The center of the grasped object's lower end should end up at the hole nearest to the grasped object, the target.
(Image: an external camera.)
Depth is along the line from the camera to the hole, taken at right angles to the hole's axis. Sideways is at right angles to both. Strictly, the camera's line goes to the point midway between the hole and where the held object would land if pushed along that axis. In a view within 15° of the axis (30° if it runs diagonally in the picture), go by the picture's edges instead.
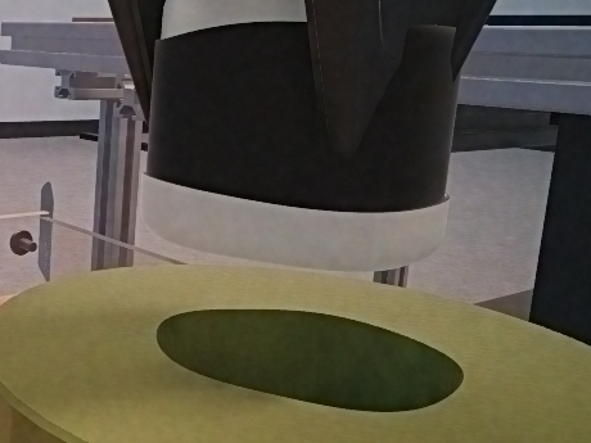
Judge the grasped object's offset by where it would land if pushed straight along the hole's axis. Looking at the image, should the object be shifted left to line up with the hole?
No
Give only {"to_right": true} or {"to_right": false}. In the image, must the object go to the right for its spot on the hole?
{"to_right": true}
